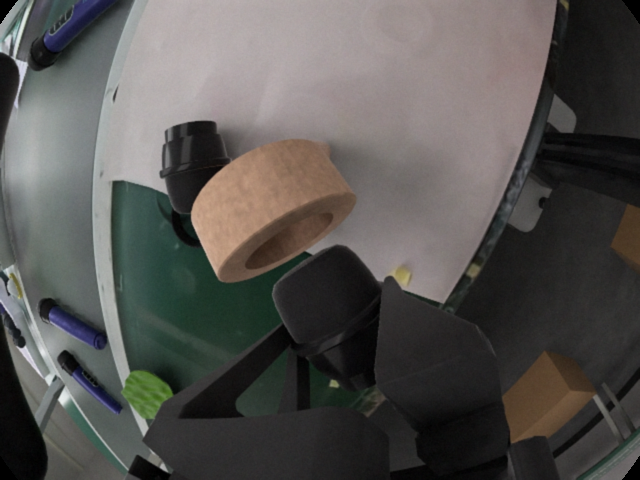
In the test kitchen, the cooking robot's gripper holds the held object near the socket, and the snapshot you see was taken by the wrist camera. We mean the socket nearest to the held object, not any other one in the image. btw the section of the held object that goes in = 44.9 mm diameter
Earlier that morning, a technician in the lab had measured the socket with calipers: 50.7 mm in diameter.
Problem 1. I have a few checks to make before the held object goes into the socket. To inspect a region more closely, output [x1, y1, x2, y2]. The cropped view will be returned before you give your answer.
[210, 130, 520, 440]
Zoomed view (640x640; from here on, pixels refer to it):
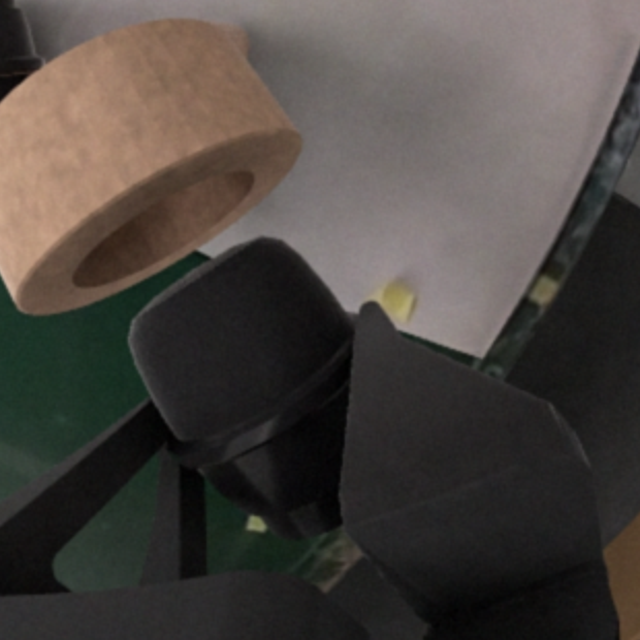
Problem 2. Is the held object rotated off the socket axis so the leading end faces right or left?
left
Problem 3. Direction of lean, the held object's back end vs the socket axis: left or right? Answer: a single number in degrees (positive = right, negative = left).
2
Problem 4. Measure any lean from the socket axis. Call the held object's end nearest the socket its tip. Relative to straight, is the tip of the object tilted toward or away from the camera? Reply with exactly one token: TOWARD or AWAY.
TOWARD
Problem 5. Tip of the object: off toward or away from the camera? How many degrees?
Toward, 9°
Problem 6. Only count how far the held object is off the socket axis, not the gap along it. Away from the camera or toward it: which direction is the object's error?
Toward the camera.
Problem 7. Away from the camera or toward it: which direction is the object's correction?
Away from the camera.
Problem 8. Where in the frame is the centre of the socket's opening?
(165, 233)
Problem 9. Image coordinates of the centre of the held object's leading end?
(191, 270)
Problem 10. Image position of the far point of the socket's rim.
(177, 251)
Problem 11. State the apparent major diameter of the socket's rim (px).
211 px
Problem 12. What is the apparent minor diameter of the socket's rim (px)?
52 px
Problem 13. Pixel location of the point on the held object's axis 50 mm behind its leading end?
(316, 454)
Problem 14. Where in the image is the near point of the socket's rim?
(149, 206)
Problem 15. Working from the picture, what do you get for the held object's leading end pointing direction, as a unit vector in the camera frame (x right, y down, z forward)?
[-0.55, -0.83, 0.04]
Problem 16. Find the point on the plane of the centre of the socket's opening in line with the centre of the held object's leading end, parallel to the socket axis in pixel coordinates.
(161, 219)
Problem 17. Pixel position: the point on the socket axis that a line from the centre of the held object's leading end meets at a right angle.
(193, 279)
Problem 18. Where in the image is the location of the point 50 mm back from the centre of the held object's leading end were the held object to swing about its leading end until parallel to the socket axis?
(315, 467)
